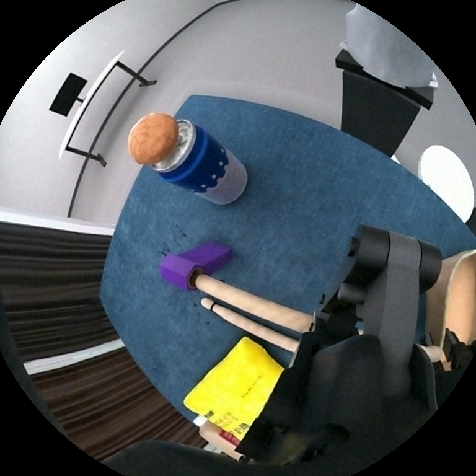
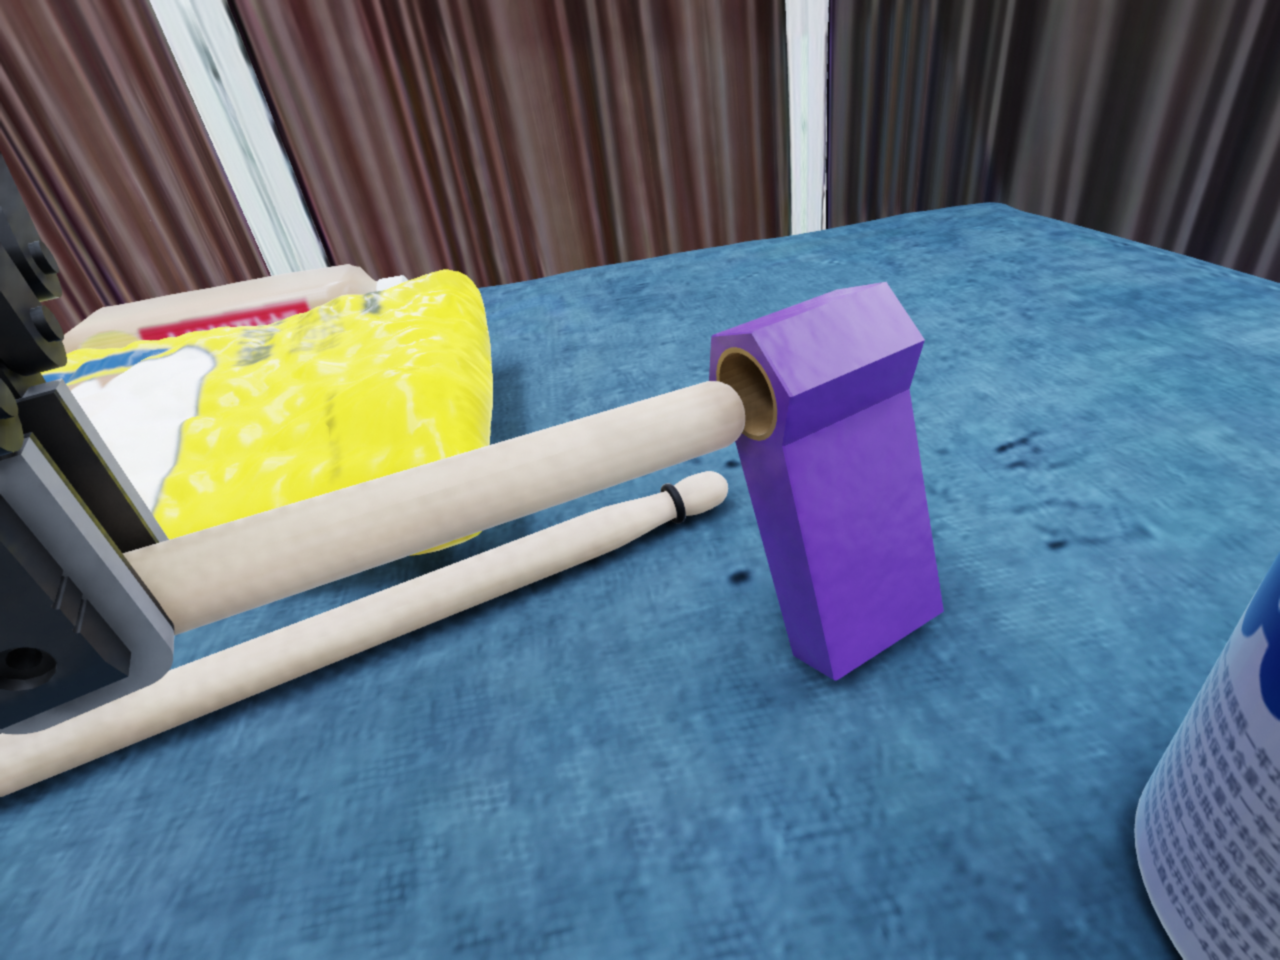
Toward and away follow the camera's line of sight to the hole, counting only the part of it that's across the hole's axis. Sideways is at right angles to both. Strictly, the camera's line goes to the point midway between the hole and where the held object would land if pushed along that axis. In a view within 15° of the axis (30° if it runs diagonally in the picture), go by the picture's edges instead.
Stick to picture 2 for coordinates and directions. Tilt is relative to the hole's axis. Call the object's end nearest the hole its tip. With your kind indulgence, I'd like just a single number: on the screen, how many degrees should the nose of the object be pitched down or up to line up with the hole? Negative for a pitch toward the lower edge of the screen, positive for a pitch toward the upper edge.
+4.5°
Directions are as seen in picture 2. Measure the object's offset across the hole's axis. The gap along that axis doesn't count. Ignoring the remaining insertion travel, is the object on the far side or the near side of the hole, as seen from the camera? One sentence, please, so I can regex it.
It is on the far side.
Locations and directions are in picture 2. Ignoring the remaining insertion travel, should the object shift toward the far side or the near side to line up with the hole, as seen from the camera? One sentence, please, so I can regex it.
It should shift toward the near side.
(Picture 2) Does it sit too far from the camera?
Yes.
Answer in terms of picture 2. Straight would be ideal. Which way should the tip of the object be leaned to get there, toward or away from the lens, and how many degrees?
Toward the lens, 2.7°
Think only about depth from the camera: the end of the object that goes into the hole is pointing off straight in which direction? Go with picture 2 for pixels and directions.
Away from the camera
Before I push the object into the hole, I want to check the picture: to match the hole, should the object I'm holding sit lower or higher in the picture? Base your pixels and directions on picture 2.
higher
